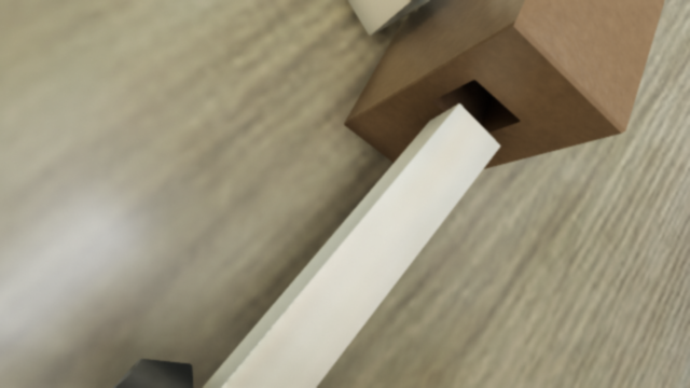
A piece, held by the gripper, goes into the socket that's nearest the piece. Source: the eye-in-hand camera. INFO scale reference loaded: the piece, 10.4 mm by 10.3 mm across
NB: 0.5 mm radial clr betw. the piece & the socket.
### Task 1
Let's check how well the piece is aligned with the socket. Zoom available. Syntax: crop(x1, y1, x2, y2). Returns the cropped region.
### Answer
crop(220, 58, 550, 388)
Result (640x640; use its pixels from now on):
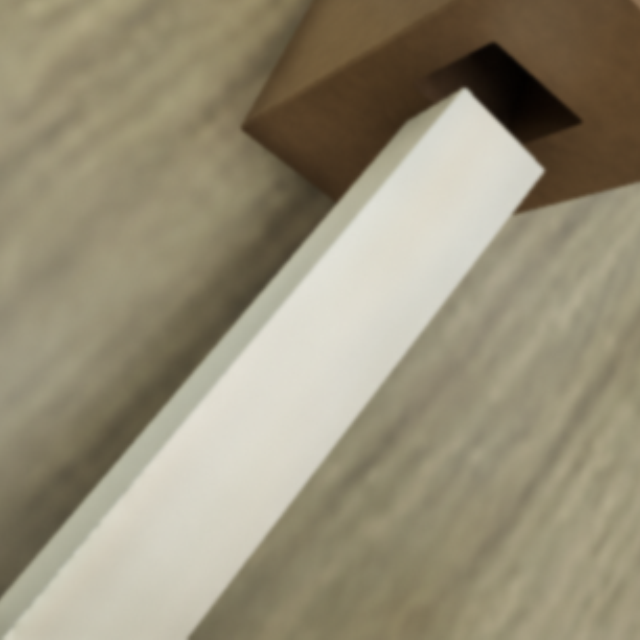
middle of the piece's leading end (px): x=473, y=144
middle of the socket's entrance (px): x=494, y=102
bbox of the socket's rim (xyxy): [410, 41, 584, 154]
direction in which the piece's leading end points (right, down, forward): [0.62, -0.72, 0.31]
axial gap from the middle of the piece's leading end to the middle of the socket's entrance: 3.3 mm
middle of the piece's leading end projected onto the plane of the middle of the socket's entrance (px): x=486, y=116
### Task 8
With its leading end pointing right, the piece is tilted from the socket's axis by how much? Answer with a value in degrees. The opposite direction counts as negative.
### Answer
12
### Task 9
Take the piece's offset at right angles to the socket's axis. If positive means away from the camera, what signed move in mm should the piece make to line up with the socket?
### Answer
-2.4 mm
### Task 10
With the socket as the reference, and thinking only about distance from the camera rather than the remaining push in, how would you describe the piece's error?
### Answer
Further from the camera than the target
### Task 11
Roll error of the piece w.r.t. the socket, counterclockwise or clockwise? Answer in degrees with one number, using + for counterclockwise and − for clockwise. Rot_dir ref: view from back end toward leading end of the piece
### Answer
7
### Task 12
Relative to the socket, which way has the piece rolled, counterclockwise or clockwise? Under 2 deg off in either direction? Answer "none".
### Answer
counterclockwise
